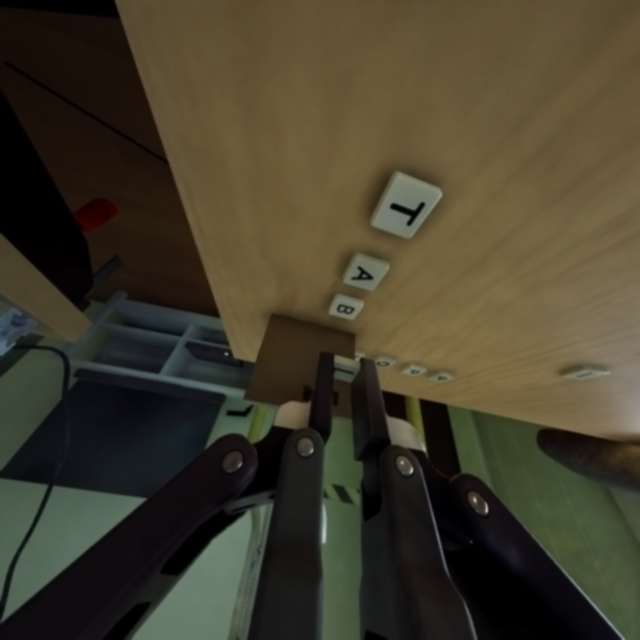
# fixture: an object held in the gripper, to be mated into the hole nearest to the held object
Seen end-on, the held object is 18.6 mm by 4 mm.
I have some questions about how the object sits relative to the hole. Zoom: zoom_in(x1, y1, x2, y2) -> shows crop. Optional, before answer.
zoom_in(280, 340, 380, 440)
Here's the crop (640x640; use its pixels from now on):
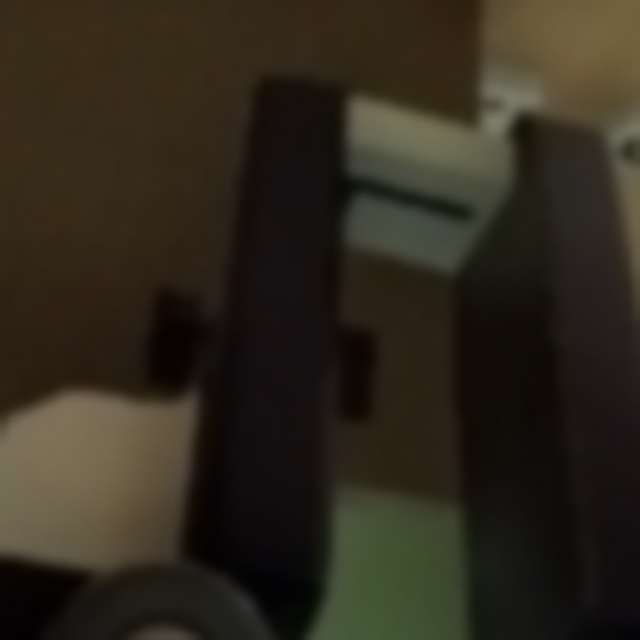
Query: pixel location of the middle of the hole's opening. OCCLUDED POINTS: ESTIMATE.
(263, 356)
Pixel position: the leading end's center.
(376, 232)
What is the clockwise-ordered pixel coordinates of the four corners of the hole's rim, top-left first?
(157, 287), (376, 331), (370, 425), (141, 382)
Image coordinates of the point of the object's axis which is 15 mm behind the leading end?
(417, 158)
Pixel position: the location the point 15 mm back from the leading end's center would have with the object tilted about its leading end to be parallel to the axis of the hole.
(442, 179)
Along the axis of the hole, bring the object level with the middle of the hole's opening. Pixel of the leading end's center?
(291, 300)
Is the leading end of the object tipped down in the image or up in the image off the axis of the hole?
Down
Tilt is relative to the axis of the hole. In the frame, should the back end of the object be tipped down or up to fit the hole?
down
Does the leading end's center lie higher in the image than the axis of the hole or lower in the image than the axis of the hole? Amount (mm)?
Higher, 5.6 mm
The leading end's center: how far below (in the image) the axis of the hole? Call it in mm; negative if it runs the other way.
-5.6
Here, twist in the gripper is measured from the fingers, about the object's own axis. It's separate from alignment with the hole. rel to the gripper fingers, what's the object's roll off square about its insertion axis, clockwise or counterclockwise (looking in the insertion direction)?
clockwise
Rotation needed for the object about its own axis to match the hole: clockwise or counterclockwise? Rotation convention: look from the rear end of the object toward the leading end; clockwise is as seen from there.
Counterclockwise
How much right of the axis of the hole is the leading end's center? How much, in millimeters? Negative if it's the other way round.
3.1
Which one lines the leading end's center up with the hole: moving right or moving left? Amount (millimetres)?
Left, 3.1 mm
